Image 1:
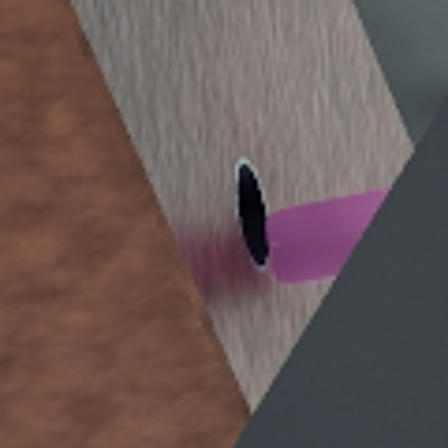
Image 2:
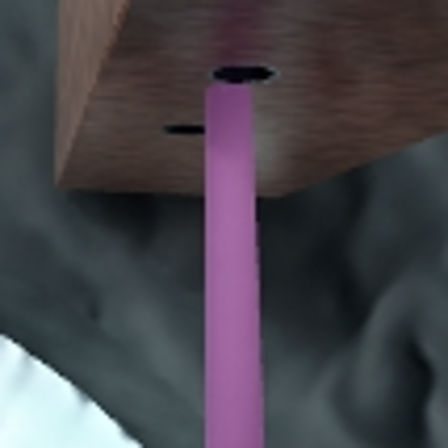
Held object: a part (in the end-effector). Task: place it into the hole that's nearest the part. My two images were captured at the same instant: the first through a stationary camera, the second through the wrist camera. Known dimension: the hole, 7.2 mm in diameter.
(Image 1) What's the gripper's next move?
Tilt the part's rear end 5° closer to the camera, pivoting on its leading end. Shift the part 2.6 mm up in the image and 0.9 mm closer to the camera. Then push it straight in.
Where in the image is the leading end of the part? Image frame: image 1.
(274, 249)
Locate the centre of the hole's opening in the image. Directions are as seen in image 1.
(252, 215)
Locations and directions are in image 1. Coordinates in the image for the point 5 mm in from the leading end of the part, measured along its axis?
(344, 236)
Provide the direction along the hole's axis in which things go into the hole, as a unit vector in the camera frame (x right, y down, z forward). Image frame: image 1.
[-0.95, 0.17, 0.27]
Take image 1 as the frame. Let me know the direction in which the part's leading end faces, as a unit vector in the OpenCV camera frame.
[-0.97, 0.18, 0.18]
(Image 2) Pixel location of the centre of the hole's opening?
(243, 74)
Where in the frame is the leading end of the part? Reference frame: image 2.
(227, 87)
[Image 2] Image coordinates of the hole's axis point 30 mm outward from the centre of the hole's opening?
(234, 337)
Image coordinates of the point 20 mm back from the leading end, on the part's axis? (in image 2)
(231, 259)
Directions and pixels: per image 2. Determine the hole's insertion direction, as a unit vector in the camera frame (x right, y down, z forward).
[0.02, -1.00, -0.09]
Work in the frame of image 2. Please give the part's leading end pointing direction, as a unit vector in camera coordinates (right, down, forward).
[-0.04, -0.99, -0.15]
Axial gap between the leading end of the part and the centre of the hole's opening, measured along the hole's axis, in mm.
0.8 mm
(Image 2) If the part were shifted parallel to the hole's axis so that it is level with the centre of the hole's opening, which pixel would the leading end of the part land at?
(228, 79)
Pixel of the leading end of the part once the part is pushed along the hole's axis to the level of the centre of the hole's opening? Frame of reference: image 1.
(262, 251)
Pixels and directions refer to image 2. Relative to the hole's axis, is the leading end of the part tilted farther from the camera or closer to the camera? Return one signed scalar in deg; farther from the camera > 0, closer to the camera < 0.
-4
